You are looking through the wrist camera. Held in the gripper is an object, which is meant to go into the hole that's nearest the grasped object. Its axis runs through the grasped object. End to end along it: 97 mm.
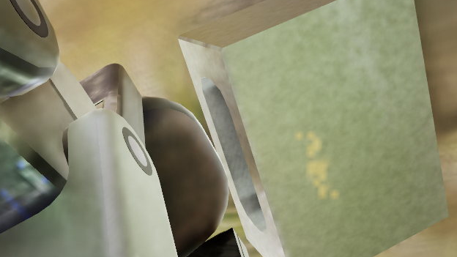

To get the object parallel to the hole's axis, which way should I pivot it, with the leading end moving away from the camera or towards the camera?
Towards
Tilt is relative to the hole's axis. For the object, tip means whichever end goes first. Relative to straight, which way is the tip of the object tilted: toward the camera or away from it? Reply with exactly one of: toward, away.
away
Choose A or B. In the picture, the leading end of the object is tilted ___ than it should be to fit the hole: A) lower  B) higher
B
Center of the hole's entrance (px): (234, 157)
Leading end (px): (207, 139)
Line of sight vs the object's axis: 74°
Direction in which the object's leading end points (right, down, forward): [0.78, -0.58, 0.25]
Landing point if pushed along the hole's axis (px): (222, 133)
